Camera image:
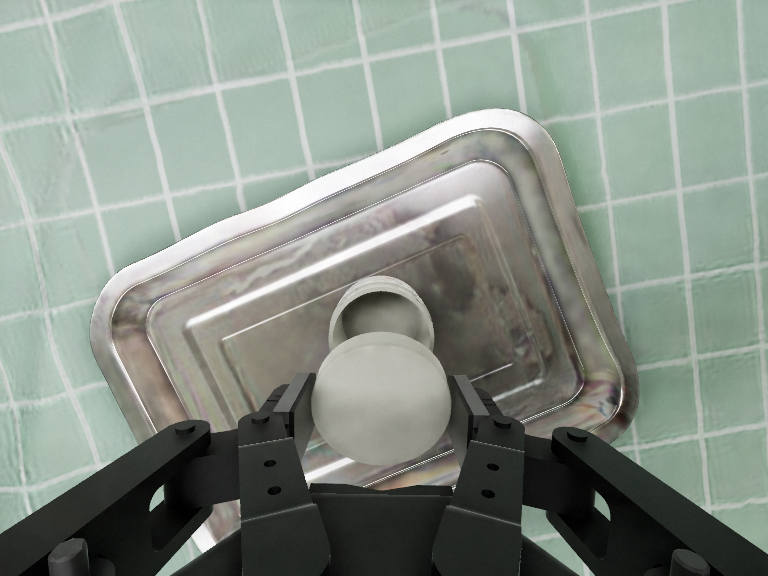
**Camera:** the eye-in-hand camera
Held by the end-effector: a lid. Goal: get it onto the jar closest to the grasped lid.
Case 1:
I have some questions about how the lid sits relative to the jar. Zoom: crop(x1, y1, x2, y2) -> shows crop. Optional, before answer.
crop(190, 236, 530, 576)
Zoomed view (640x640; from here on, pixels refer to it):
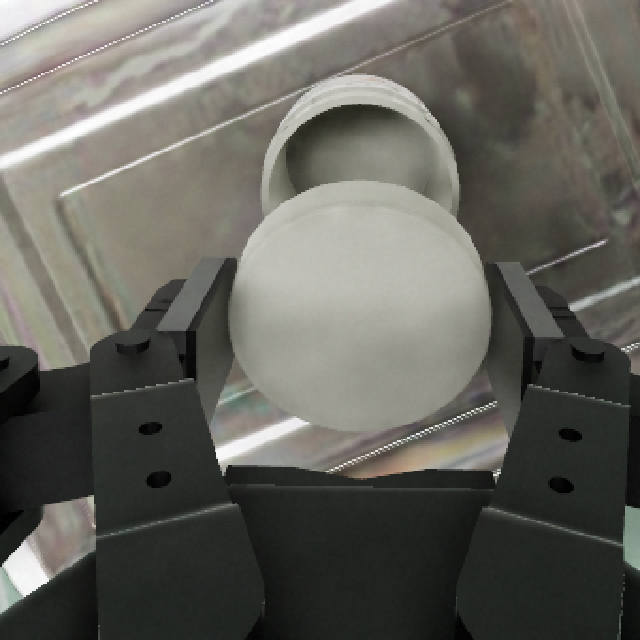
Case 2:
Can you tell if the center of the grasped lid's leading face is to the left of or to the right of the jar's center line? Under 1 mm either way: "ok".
ok
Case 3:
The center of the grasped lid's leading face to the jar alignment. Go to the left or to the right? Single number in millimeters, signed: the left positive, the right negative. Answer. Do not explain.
-1
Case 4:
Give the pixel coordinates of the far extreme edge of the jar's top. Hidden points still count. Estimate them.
(363, 291)
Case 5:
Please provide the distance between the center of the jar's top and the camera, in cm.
16.7 cm
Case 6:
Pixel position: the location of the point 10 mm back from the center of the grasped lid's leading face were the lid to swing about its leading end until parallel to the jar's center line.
(360, 312)
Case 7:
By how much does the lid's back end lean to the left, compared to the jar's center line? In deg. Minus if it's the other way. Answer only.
1.4
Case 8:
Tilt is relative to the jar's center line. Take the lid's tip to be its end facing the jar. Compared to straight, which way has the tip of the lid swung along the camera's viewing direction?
Toward the camera
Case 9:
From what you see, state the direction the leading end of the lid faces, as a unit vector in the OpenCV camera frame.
[0.00, -0.30, 0.95]
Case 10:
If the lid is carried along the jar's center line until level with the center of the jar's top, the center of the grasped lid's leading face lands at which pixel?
(359, 271)
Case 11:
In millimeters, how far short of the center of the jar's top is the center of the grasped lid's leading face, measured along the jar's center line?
Can't tell exactly when looking along the axis: about 1 to 18 mm. A look from the side would settle it.
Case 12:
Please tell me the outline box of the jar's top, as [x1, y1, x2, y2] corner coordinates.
[261, 96, 459, 289]
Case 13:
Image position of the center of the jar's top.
(360, 194)
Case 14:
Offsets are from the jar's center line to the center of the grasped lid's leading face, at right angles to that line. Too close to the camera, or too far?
Too far.
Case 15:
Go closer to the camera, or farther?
Closer.
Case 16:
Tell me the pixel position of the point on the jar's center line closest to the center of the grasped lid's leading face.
(361, 210)
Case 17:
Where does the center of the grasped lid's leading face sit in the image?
(360, 293)
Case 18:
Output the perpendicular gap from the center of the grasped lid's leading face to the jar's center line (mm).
18 mm
